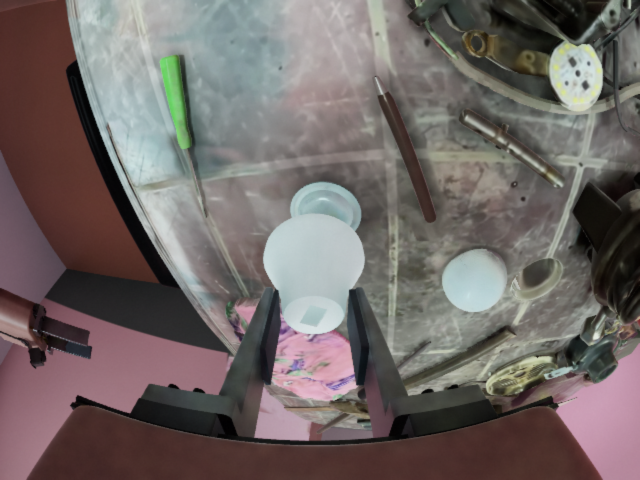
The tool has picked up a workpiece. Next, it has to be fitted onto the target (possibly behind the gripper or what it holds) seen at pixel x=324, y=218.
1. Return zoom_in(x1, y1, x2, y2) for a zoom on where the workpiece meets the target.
zoom_in(200, 130, 420, 350)
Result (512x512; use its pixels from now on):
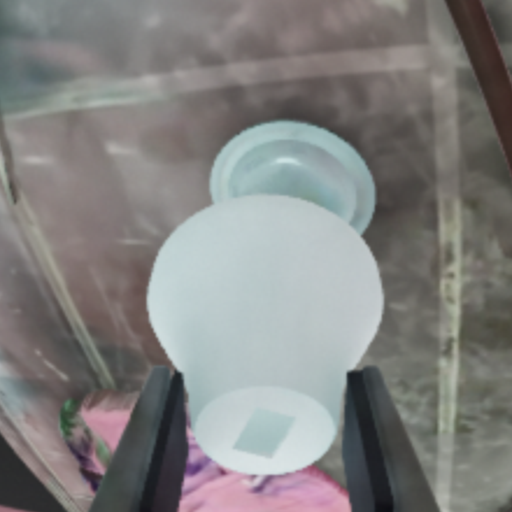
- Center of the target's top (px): (289, 205)
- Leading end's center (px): (265, 291)
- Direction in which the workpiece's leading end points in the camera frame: [-0.01, -0.57, 0.82]
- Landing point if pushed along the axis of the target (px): (286, 207)
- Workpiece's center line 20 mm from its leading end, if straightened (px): (250, 349)

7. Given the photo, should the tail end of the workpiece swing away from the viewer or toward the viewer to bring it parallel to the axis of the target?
Away

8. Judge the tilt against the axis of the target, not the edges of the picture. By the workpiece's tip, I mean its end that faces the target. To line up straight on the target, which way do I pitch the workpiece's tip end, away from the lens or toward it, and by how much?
Toward the lens, 7°

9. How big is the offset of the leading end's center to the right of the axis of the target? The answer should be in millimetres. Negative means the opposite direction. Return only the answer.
-0.6

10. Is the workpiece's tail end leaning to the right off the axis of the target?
Yes

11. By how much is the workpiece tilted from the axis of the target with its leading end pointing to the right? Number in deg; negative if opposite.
-8
